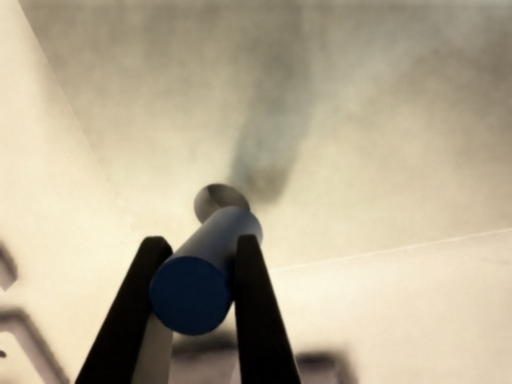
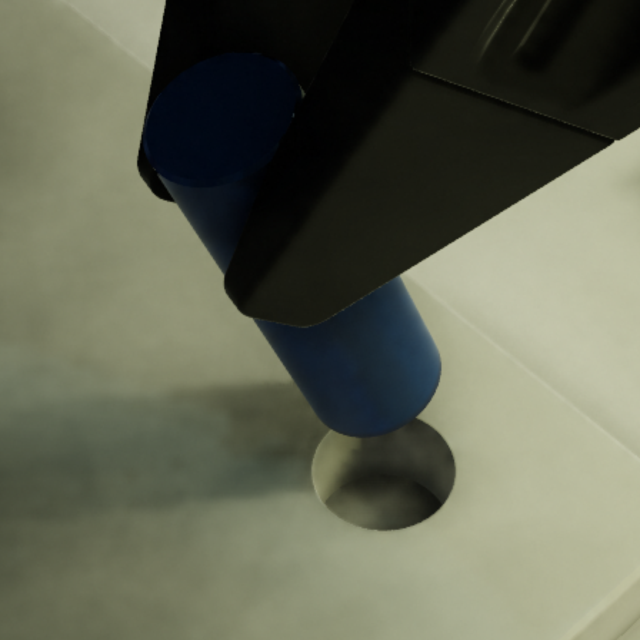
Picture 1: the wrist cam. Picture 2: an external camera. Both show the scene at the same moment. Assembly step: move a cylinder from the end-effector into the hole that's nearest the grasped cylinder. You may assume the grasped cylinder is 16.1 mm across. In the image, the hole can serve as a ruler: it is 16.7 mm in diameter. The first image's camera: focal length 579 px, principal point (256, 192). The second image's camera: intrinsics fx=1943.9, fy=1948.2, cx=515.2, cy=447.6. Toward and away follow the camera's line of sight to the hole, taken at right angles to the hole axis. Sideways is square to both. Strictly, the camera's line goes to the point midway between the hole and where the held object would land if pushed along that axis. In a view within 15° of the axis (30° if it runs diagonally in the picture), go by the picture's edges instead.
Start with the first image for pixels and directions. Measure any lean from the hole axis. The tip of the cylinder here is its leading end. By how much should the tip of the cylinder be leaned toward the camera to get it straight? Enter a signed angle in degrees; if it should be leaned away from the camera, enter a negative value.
17.9°
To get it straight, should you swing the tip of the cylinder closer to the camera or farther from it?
closer
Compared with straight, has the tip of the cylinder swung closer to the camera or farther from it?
farther
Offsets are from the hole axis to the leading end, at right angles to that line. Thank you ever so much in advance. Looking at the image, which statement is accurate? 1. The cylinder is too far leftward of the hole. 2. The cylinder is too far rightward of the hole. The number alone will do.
2
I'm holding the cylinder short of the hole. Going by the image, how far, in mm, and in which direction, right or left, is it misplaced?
6.2 mm, right
